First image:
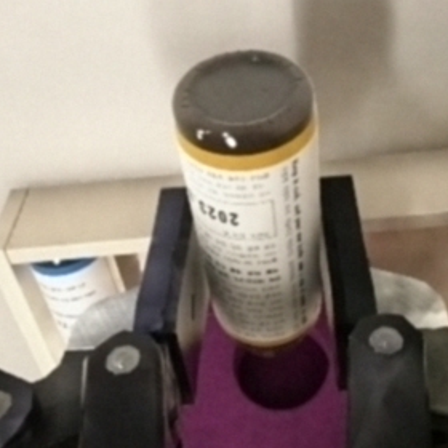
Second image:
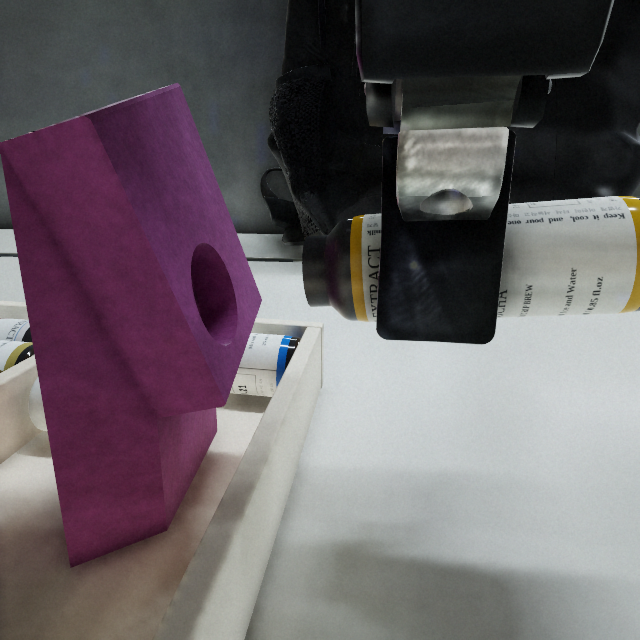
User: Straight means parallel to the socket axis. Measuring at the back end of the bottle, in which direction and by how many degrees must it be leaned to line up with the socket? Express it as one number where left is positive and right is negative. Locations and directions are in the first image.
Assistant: +4°
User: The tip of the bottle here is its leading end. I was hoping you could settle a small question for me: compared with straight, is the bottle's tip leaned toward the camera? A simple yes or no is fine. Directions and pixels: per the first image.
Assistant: Yes
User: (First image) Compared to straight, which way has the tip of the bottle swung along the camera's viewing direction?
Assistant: Toward the camera
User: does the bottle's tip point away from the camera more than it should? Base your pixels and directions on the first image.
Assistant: no
